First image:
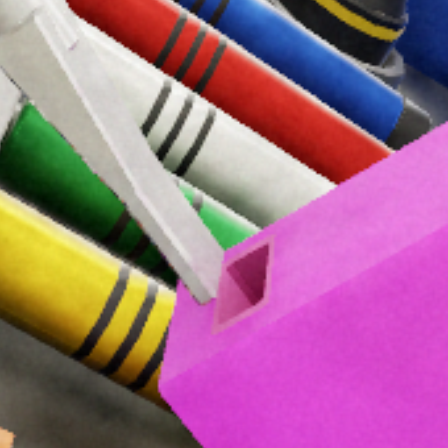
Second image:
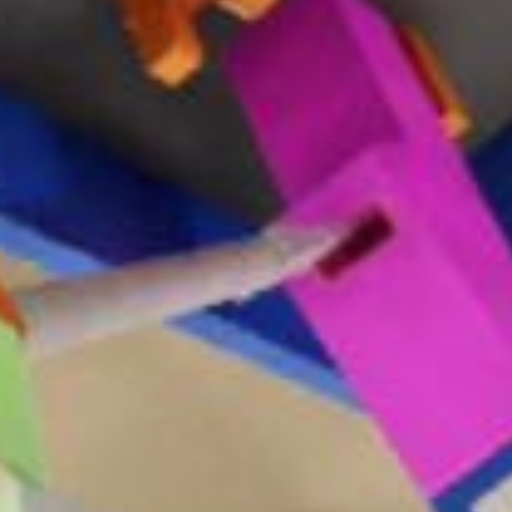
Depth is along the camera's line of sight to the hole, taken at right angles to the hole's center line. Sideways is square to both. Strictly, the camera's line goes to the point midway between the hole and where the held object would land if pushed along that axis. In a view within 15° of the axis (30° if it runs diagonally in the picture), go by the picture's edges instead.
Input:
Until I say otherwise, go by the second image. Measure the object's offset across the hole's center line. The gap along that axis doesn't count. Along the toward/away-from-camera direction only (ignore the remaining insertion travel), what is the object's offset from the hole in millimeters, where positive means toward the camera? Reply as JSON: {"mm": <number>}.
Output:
{"mm": -2.8}
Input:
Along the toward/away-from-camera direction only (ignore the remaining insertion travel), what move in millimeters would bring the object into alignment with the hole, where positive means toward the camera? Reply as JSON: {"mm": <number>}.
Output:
{"mm": 2.8}
